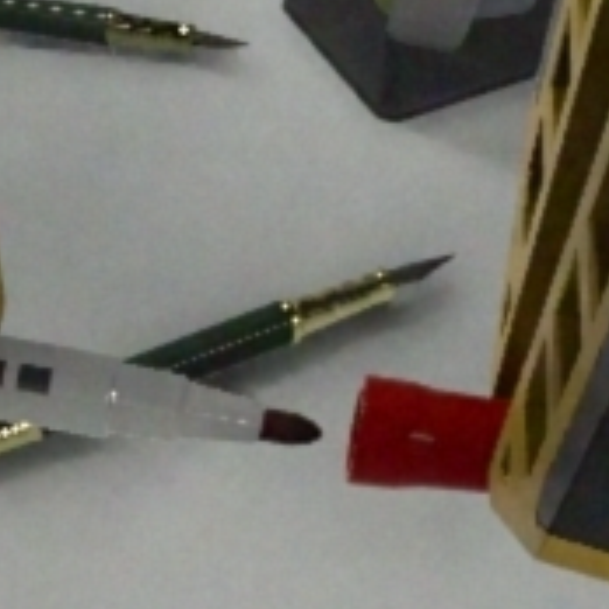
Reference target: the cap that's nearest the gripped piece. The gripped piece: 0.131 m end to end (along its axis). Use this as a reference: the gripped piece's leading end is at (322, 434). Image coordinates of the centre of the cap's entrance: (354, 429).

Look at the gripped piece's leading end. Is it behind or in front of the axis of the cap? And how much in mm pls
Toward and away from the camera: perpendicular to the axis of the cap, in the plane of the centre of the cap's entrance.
Unclear from this view: somewhere between 0.0 mm and 26.0 mm behind. I'd look again from closer, or from another side.
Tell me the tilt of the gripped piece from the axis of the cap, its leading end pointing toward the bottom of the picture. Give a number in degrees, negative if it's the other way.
3
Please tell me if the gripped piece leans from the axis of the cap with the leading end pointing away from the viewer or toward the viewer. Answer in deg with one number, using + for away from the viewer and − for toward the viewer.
5
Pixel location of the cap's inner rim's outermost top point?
(361, 387)
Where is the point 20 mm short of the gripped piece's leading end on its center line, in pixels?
(178, 409)
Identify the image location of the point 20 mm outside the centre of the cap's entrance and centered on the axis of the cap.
(197, 409)
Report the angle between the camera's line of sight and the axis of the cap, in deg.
86
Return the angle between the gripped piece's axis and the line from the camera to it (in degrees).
83
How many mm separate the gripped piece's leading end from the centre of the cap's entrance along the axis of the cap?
3.5 mm
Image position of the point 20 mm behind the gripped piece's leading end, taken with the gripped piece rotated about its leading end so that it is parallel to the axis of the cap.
(177, 415)
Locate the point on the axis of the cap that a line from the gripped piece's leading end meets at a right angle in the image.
(326, 426)
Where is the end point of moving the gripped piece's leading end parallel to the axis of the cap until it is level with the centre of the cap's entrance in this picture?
(348, 437)
